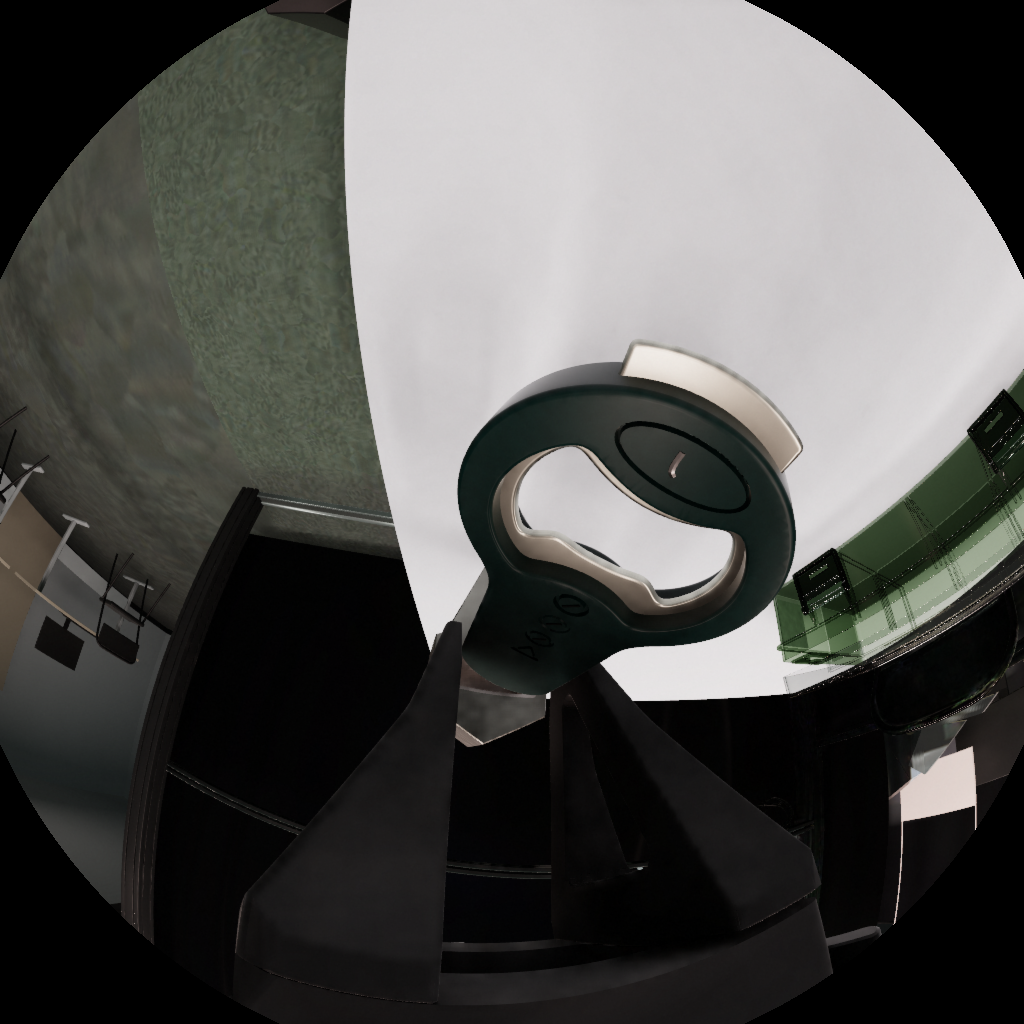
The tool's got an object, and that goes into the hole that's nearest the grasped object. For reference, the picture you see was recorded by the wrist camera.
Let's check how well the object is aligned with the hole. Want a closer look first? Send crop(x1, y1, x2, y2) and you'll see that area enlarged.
crop(340, 510, 680, 850)
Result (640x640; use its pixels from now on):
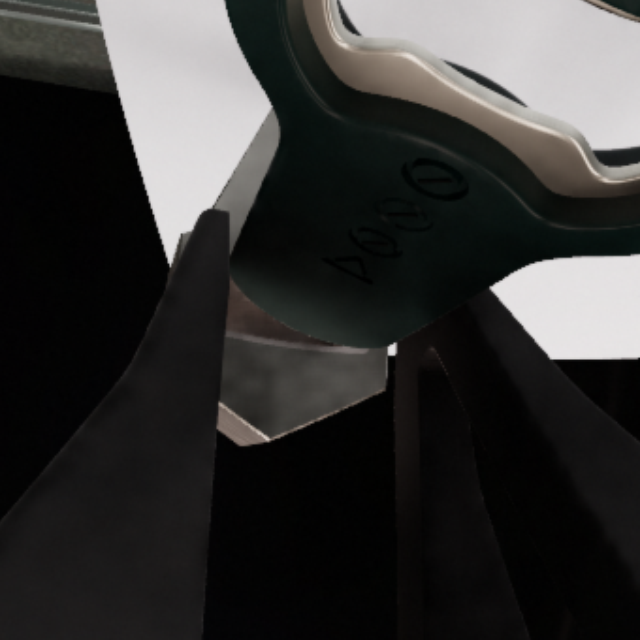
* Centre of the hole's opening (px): [283, 313]
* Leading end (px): [300, 303]
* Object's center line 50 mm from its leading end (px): [420, 175]
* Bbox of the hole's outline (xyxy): [203, 274, 357, 350]
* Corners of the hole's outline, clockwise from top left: [211, 274], [357, 298], [354, 350], [203, 328]
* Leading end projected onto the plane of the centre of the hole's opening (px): [279, 322]
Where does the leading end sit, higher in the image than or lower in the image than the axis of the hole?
Lower
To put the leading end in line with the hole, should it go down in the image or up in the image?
Up
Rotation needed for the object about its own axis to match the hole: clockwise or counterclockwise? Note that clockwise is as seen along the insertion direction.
Counterclockwise
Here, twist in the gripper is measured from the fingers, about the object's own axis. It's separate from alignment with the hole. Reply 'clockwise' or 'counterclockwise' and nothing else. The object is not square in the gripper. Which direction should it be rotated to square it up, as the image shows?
counterclockwise
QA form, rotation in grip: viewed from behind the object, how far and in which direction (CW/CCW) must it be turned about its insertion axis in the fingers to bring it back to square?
21° CCW
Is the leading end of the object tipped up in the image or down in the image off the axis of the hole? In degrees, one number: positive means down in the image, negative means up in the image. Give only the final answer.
1
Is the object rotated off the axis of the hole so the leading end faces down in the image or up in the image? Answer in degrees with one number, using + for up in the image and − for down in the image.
-1
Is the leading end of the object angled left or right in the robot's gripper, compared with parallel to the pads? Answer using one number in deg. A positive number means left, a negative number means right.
1
